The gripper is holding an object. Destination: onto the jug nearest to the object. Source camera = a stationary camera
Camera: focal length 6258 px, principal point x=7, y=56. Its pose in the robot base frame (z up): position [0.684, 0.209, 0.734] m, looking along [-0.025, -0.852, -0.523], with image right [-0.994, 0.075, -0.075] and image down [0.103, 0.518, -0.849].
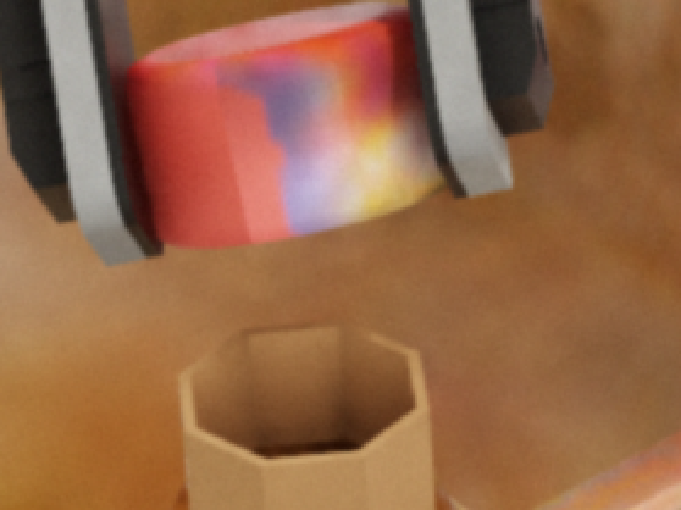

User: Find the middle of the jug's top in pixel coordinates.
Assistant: x=301, y=390
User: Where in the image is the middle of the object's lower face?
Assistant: x=307, y=213
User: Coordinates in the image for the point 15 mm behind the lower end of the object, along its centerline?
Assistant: x=280, y=89
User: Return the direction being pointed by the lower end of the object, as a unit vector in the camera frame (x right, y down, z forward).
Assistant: [0.22, 0.97, 0.11]
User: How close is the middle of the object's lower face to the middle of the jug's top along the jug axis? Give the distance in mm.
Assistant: 9 mm
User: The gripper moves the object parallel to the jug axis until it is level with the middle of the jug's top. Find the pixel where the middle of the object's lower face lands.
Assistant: x=310, y=275
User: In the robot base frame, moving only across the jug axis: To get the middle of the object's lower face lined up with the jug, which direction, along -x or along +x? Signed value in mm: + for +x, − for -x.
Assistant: +4
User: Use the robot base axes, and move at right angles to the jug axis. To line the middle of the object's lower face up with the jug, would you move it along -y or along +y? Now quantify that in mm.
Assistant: 24 mm +y
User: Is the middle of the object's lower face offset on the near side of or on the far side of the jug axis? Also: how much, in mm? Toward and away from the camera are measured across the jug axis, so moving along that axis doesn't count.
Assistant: 24 mm to the far side
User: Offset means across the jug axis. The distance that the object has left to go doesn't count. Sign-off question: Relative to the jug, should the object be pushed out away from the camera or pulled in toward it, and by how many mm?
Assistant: In toward the camera, 24 mm
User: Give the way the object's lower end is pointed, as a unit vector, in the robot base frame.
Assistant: [-0.12, 0.42, -0.90]
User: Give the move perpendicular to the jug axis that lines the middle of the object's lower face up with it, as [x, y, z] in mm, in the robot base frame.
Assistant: [3.8, 23.7, 0.0]
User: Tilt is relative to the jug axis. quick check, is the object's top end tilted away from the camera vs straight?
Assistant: yes
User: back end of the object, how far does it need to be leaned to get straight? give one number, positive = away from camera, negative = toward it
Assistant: -25°
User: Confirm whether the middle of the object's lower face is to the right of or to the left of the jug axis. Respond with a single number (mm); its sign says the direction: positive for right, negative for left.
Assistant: +2
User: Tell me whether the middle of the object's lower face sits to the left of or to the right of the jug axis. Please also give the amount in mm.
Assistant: 2 mm right
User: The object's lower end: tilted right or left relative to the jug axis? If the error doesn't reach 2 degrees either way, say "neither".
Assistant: right
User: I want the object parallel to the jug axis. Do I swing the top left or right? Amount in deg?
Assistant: 9 degrees right
